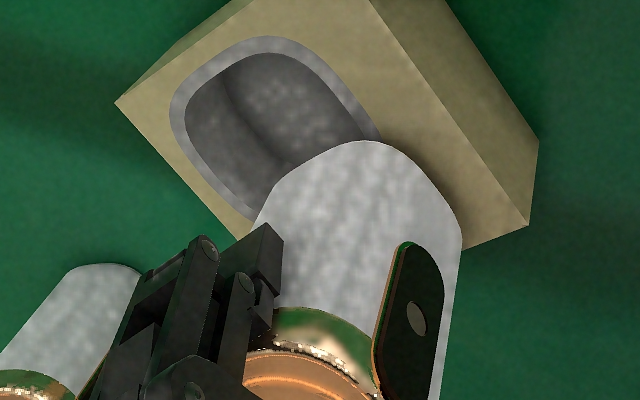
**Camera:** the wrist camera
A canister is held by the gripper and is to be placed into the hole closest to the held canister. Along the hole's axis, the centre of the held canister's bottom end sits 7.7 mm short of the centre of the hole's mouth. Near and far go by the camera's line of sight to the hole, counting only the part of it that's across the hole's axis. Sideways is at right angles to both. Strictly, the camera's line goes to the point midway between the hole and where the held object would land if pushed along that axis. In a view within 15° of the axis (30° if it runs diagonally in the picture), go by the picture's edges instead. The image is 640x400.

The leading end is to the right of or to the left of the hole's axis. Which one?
Right

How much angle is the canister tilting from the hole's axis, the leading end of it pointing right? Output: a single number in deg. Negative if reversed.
-2.2

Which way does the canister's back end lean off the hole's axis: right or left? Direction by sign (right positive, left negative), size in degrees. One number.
2.2

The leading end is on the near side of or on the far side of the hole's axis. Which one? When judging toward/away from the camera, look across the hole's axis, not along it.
Far side

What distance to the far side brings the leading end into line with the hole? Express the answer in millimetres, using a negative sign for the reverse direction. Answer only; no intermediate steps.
-4.3

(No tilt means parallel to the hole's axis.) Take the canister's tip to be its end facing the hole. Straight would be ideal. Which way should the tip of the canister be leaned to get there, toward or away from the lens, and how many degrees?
Toward the lens, 2.0°

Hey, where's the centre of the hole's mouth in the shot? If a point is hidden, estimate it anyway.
[275, 142]

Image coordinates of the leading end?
[364, 220]

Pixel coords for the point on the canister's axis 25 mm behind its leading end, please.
[345, 279]

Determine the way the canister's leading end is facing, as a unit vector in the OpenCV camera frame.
[0.24, -0.58, 0.78]

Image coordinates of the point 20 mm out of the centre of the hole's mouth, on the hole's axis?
[249, 182]

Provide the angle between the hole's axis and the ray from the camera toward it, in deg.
38.3

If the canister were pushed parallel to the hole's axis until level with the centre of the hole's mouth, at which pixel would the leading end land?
[370, 204]

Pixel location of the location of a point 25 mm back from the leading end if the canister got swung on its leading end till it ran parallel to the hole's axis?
[340, 280]
